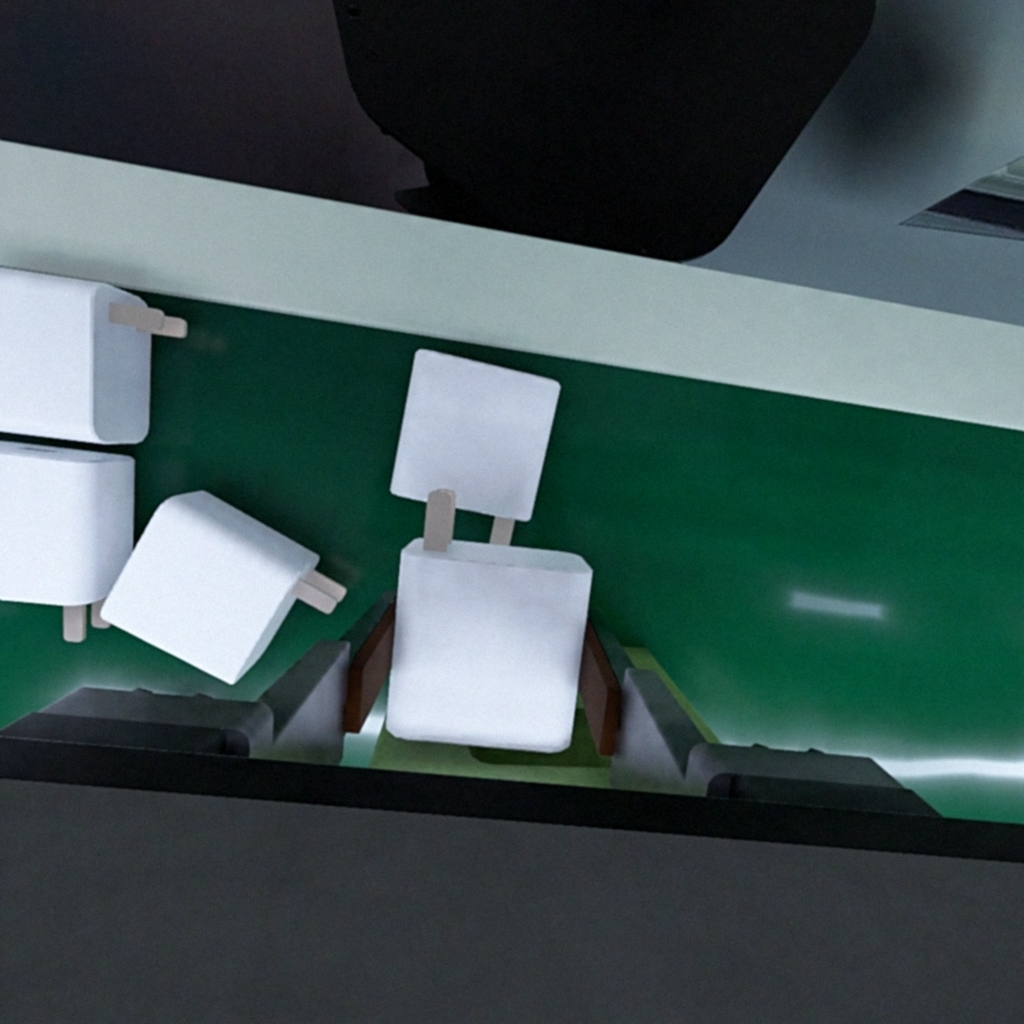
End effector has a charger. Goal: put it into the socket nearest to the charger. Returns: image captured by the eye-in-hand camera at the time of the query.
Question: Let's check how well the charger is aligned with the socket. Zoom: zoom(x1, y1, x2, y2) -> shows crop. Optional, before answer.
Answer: zoom(150, 330, 670, 850)
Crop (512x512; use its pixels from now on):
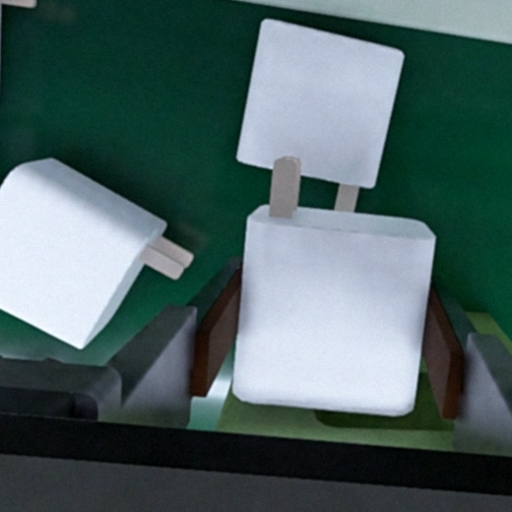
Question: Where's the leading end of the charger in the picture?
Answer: (324, 384)
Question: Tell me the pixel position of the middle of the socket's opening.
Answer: (400, 397)
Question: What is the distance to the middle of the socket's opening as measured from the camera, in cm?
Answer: 15.7 cm
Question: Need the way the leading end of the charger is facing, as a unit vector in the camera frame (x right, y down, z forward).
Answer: [-0.11, 0.99, 0.09]
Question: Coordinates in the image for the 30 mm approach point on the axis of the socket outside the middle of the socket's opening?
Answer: (410, 302)
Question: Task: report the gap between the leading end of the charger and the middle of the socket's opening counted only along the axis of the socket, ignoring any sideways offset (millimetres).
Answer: 3
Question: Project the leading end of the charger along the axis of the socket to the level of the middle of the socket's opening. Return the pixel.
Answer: (324, 393)
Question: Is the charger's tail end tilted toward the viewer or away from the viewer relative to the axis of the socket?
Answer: away
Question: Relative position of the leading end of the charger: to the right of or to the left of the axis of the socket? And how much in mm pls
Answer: 23 mm left
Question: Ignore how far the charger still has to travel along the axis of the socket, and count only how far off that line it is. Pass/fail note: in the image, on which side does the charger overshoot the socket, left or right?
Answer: Left
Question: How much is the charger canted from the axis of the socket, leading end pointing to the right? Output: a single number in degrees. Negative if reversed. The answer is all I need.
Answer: -1
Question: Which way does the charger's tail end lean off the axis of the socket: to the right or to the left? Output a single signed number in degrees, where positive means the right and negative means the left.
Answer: 1
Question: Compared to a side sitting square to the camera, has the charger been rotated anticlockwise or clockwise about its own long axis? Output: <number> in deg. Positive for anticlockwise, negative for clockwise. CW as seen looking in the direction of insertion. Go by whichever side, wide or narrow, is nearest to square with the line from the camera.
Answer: 1
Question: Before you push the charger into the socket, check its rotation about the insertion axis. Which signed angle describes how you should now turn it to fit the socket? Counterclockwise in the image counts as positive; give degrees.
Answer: +3°
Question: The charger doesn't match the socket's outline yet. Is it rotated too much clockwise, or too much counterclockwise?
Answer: It's rotated too much clockwise.
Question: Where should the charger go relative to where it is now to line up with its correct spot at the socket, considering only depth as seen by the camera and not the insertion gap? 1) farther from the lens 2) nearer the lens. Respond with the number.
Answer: 1
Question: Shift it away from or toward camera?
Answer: Away
